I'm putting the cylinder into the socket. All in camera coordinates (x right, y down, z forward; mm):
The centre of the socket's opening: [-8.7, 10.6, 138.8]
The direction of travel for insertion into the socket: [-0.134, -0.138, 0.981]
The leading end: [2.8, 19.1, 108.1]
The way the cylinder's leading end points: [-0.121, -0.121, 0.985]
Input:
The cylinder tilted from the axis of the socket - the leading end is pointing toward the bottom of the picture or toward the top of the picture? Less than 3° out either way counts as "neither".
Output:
neither

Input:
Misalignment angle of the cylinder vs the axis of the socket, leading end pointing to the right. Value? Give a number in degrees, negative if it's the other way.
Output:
1

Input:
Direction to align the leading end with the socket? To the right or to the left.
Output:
Left

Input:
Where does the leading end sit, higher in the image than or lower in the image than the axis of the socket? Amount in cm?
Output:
Lower, 0.4 cm
